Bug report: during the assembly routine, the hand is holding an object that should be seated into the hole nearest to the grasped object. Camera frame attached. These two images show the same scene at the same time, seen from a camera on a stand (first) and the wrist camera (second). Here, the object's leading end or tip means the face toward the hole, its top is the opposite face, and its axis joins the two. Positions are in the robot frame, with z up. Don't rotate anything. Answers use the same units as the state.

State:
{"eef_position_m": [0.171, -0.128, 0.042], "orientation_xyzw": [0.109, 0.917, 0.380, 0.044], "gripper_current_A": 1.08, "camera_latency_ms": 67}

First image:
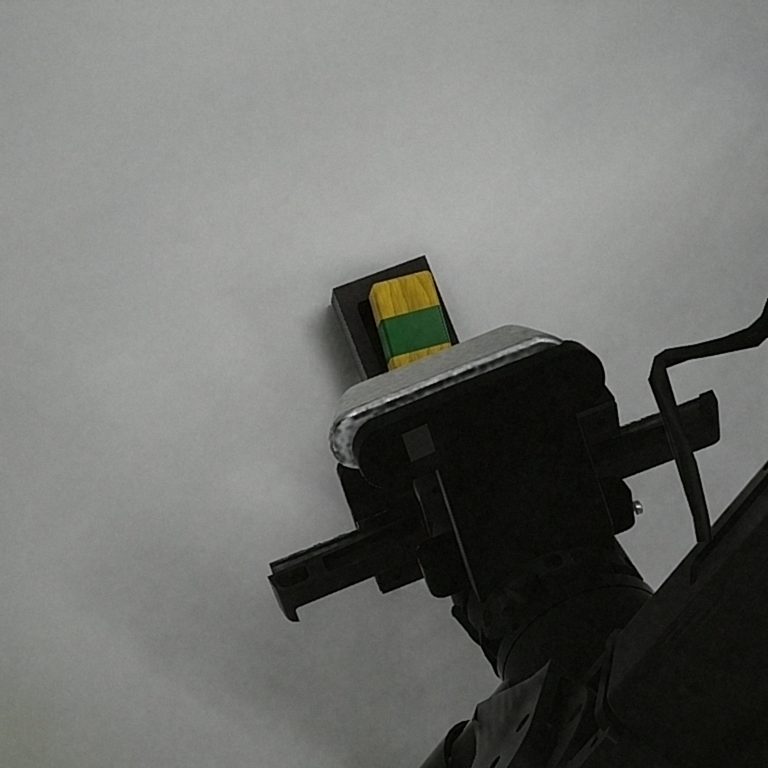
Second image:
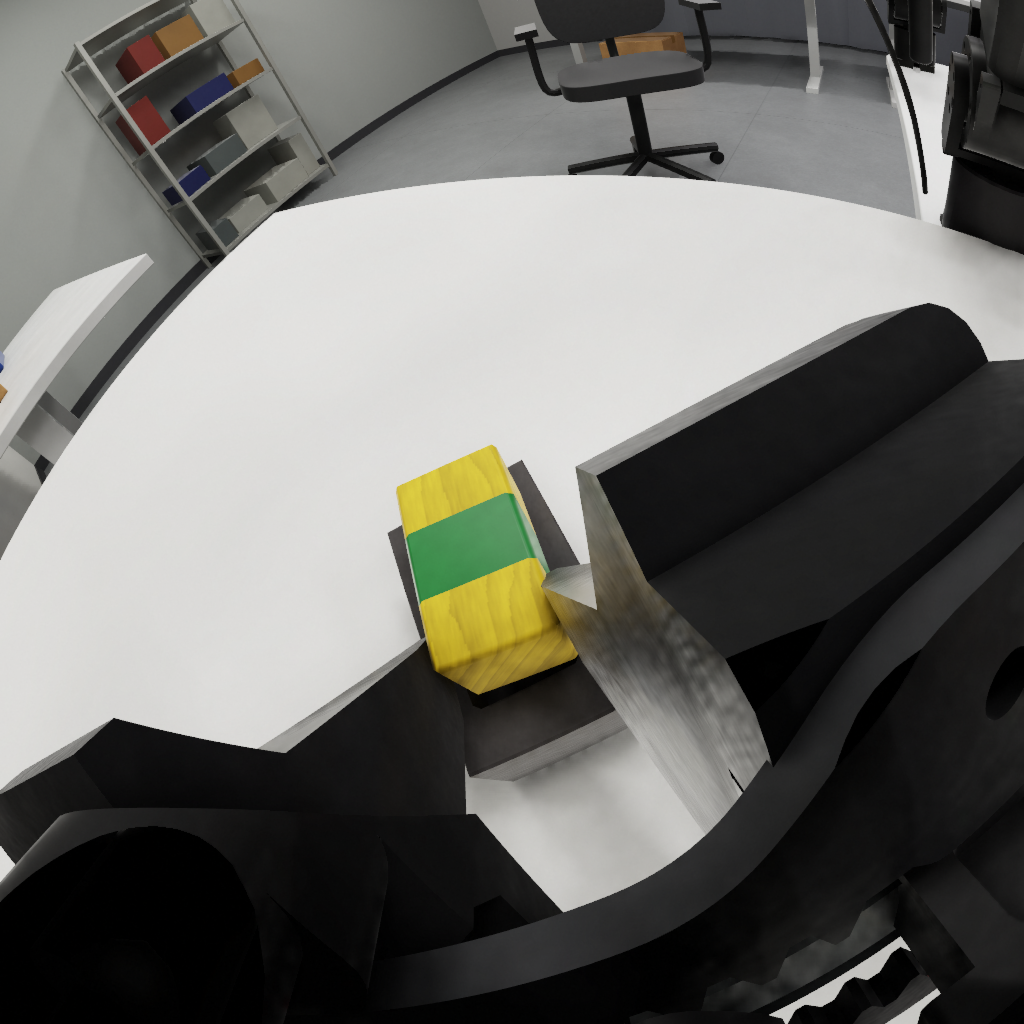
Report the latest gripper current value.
1.08 A
